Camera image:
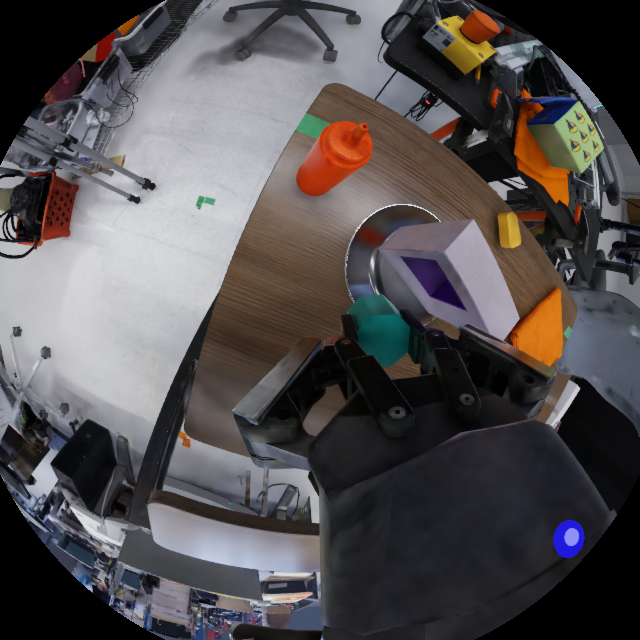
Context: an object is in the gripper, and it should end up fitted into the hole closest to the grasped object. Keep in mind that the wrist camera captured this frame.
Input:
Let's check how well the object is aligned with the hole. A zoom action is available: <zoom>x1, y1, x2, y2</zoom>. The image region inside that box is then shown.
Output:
<zoom>340, 190, 520, 370</zoom>
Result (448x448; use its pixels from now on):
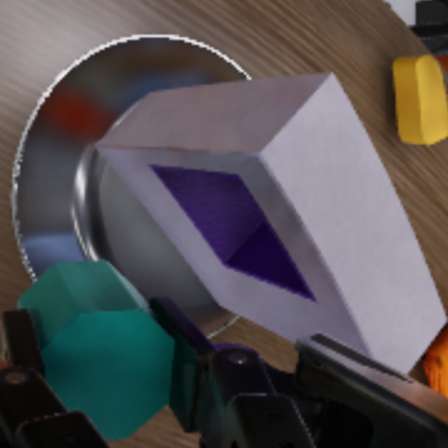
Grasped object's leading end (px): [140, 298]
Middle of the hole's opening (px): [230, 228]
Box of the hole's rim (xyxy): [154, 169, 310, 296]
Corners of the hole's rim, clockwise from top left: [154, 169], [237, 179], [310, 296], [224, 263]
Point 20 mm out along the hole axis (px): [184, 276]
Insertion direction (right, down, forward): [0.71, -0.70, -0.10]
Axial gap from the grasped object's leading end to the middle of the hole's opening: 33.9 mm
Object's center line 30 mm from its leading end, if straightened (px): [62, 375]
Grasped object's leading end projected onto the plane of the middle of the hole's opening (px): [220, 215]
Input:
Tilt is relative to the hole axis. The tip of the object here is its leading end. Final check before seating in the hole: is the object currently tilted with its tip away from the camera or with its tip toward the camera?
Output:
It is tilted with its tip 12° toward the camera.
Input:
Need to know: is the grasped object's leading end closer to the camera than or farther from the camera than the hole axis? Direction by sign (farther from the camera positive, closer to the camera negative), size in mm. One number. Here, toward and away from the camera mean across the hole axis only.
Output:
-2.3
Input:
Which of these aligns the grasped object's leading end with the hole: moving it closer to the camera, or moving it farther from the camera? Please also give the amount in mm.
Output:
Farther, 2.3 mm
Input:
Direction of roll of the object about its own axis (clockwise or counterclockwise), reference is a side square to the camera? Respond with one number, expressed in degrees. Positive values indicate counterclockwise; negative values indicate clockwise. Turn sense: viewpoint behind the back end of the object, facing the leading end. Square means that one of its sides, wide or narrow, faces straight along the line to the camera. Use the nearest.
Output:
-26
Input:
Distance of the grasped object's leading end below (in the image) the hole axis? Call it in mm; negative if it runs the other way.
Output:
-4.5
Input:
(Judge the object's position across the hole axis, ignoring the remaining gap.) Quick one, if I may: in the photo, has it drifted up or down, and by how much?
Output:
Up, 4.5 mm
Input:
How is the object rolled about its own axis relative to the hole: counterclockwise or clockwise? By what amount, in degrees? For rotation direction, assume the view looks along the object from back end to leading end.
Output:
Counterclockwise, 2 degrees
